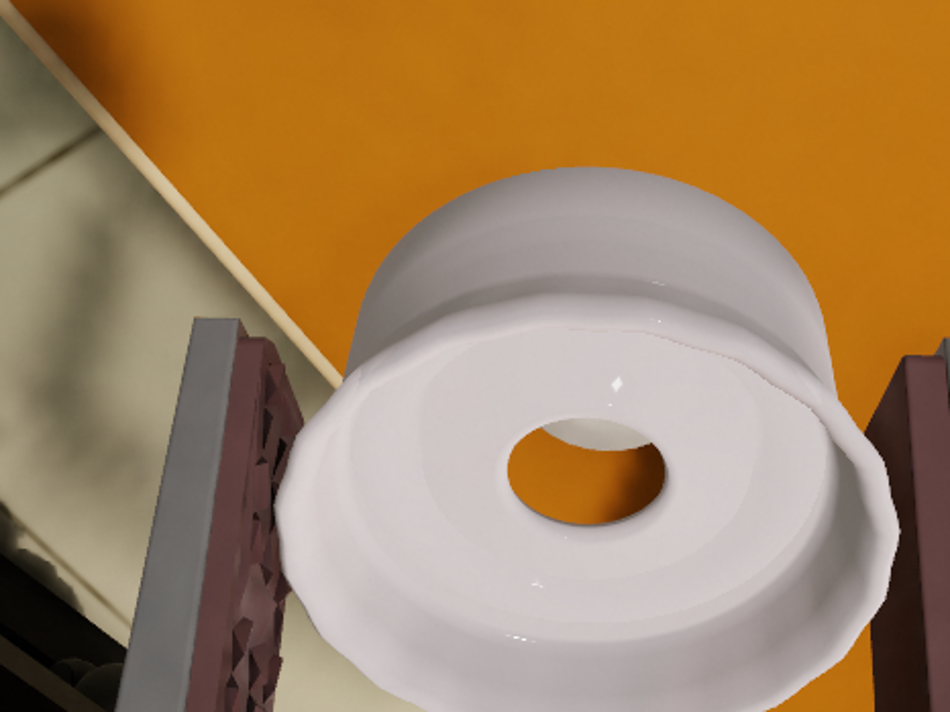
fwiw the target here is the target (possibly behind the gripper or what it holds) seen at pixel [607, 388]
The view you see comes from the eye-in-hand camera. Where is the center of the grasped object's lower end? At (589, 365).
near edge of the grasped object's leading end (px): (594, 164)
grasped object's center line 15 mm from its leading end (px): (585, 483)
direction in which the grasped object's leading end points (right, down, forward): [0.05, -0.59, 0.80]
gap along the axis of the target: 1.3 mm
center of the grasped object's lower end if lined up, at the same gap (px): (607, 397)
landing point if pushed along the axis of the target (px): (589, 357)
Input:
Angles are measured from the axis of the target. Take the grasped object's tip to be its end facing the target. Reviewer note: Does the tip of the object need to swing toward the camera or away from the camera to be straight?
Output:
The tip needs to swing 3° away from the camera.
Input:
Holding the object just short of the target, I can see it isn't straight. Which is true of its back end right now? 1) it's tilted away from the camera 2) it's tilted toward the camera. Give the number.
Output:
1
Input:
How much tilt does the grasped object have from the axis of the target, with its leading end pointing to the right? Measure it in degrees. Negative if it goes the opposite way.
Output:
0
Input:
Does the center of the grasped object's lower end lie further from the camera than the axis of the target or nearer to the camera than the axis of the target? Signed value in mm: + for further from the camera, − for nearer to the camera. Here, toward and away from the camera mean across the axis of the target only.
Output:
-3.4
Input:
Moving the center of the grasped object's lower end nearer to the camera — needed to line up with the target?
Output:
no
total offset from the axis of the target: 3.9 mm
